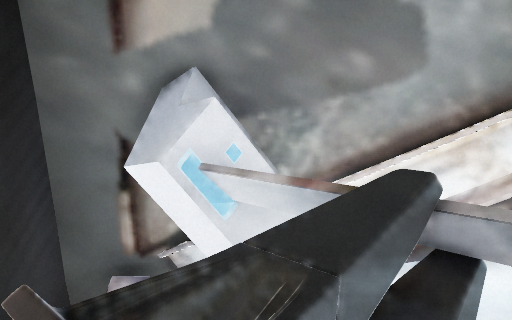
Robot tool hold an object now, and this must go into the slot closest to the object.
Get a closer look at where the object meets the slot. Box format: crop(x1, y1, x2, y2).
crop(130, 60, 390, 320)
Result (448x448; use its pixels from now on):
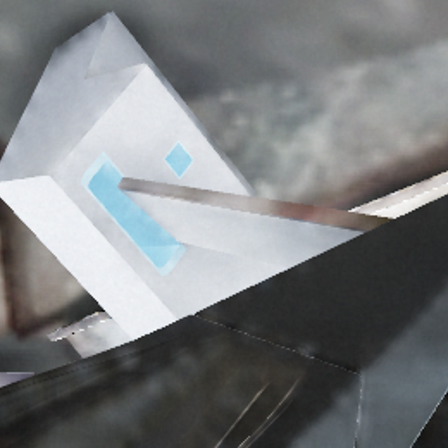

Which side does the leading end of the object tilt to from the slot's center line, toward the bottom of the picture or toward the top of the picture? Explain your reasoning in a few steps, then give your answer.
Leading end at [149, 210]
30 mm back along its center line: [247, 230]
If it were straight, that would be at [254, 200]
The difference has a component of 29.1 px toward the bottom of the picture
At about 6.08 px/mm, that's 29.1 / 6.08 = 4.8 mm
Its rear end leans asin(4.8 / 30) = 9° that way, so its leading end points toward the top of the picture
=> up

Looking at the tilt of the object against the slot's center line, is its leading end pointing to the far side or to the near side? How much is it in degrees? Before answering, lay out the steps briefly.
Leading end at [149, 210]
30 mm back along its center line: [247, 230]
If it were straight, that would be at [254, 200]
The difference has a component of 7.6 px to the near side
At about 4.6 px/mm, that's 7.6 / 4.6 = 1.7 mm
Its rear end leans asin(1.7 / 30) = 3° that way, so its leading end points to the far side
=> 3° to the far side

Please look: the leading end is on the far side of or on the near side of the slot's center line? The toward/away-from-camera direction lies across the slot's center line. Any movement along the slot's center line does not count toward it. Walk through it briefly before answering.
Leading end at [149, 210], slot at [134, 216]
Gap along the axis ≈ 7.1 mm
Pushed straight in, it lands at [127, 212]
Its miss has a component of 6.5 px to the near side
Scale that way ≈ 4.3 px/mm
Offset = 6.5 / 4.3 = 1.5 mm
=> near side

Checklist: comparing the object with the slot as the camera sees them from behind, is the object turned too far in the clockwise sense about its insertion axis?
No

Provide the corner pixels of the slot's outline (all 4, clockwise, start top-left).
[107, 159], [180, 245], [160, 271], [85, 185]

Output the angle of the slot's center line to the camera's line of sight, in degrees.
35

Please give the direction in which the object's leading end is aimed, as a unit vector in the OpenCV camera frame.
[-0.59, -0.08, 0.80]

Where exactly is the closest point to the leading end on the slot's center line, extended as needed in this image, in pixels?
[156, 214]
